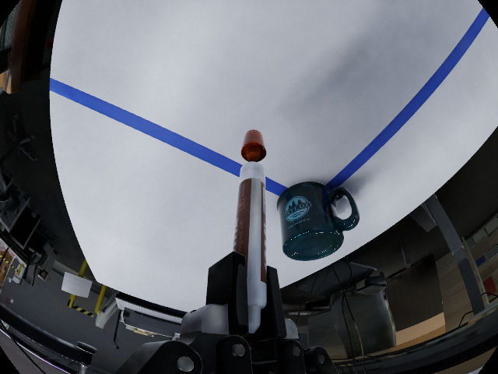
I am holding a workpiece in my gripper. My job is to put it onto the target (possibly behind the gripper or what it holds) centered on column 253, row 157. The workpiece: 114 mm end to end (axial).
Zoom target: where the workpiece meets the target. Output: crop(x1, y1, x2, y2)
crop(210, 120, 310, 220)
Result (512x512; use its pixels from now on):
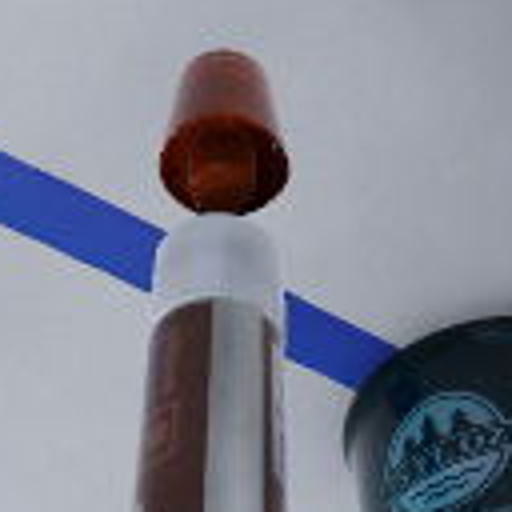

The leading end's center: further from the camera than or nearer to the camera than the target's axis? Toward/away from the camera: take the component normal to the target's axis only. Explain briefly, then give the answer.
Leading end at x=219, y=263, target at x=221, y=190
Gap along the axis ≈ 5.9 mm
Pushed straight on, it lands at x=219, y=236
Its miss has a component of 46.5 px further from the camera
Scale that way ≈ 5.69 px/mm
Offset = 46.5 / 5.69 = 8.2 mm
Answer: further

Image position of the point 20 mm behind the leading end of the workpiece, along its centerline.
x=215, y=366

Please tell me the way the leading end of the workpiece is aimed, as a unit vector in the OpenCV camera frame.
[0.04, -0.70, 0.71]

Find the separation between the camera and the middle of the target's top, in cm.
14.5 cm

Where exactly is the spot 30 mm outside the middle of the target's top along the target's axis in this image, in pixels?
x=219, y=339

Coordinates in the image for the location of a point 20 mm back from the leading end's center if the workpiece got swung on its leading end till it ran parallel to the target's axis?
x=217, y=364
